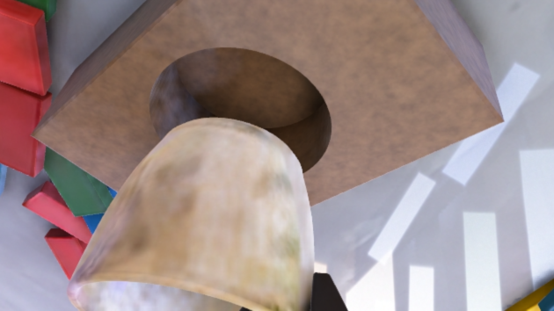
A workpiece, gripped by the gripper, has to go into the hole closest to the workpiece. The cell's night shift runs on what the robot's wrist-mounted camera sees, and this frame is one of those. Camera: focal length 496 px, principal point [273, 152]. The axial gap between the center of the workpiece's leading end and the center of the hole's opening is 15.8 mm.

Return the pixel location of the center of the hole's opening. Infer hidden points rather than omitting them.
[239, 125]
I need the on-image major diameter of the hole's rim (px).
185
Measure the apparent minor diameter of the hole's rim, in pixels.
133
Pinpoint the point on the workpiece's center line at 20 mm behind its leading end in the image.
[218, 214]
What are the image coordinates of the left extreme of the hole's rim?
[149, 101]
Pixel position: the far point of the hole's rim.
[225, 181]
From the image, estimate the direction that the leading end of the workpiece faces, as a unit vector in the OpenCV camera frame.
[0.18, -0.80, 0.57]
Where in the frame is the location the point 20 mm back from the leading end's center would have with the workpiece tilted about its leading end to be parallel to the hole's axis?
[220, 209]
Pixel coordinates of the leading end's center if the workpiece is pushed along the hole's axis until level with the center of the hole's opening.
[243, 119]
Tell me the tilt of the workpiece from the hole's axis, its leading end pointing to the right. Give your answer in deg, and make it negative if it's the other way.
1
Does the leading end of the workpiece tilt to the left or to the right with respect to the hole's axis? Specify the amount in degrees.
1° right
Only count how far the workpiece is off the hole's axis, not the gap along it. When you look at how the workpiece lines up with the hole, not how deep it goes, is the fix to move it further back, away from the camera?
Yes
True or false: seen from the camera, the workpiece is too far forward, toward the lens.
True
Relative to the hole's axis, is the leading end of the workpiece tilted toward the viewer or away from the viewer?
toward
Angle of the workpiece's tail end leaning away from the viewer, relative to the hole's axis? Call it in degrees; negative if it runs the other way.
9
